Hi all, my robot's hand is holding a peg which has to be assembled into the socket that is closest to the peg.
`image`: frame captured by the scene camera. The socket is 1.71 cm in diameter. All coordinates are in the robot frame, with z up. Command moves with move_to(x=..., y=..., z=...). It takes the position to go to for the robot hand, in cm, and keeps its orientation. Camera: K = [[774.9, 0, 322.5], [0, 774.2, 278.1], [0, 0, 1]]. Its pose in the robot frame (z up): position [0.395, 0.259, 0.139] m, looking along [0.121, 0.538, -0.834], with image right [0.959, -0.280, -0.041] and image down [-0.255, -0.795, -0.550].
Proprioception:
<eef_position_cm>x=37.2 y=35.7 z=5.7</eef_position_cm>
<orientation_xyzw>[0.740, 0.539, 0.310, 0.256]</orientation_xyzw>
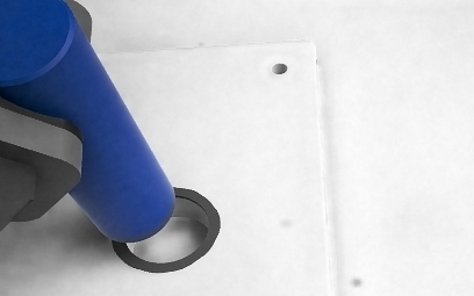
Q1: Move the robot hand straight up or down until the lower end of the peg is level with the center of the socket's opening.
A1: move_to(x=37.2, y=35.7, z=4.8)

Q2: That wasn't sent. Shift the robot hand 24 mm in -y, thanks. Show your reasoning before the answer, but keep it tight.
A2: Now at x=37.2 y=35.7 z=5.7
Move by x=0.0 y=-2.4 z=0.0
x: 37.2 + 0.0 = 37.2
y: 35.7 - 2.4 = 33.3
z: 5.7 + 0.0 = 5.7
So: move_to(x=37.2, y=33.3, z=5.7)
